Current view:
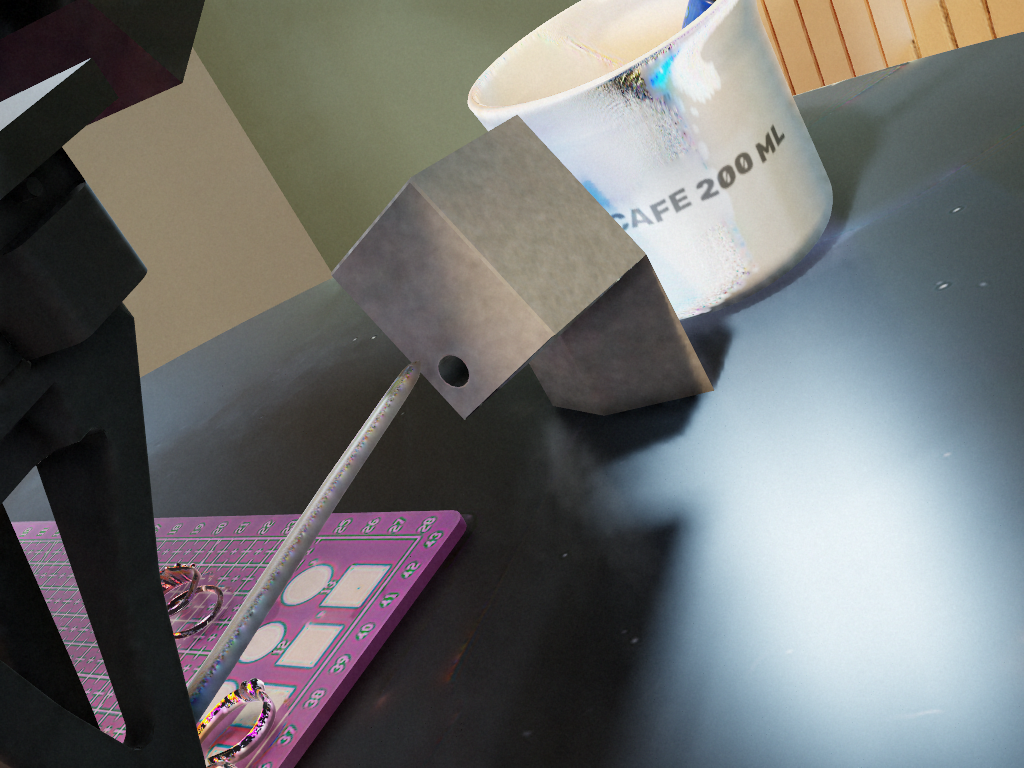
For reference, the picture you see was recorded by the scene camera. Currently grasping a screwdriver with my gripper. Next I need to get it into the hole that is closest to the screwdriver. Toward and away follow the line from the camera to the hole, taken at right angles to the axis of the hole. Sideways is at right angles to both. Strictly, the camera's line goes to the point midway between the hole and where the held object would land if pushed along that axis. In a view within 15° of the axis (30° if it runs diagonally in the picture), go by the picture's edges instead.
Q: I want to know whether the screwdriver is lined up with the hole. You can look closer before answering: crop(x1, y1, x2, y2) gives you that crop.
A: crop(320, 290, 530, 500)
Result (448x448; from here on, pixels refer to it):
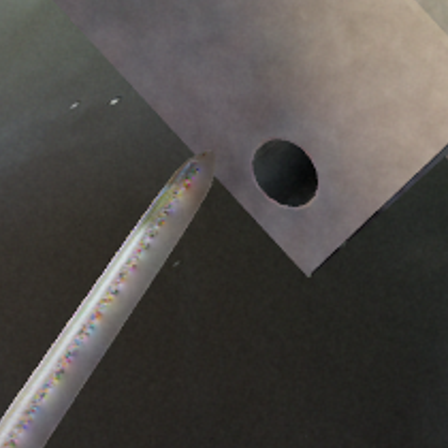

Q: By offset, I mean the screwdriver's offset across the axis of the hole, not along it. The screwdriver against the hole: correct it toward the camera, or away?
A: toward the camera

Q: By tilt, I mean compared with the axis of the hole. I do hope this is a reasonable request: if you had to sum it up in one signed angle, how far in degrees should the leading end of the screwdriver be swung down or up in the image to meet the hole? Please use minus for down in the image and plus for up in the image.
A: -12°

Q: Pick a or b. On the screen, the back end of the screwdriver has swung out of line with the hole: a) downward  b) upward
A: a

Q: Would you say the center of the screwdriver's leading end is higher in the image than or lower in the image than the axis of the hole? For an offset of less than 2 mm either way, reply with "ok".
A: Higher

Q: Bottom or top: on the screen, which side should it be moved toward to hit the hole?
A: bottom
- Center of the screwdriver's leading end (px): (211, 152)
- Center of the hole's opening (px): (284, 172)
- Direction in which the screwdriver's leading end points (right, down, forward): [0.38, -0.62, 0.69]
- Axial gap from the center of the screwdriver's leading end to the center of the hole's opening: 4.8 mm
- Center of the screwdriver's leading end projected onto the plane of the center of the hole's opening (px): (236, 132)
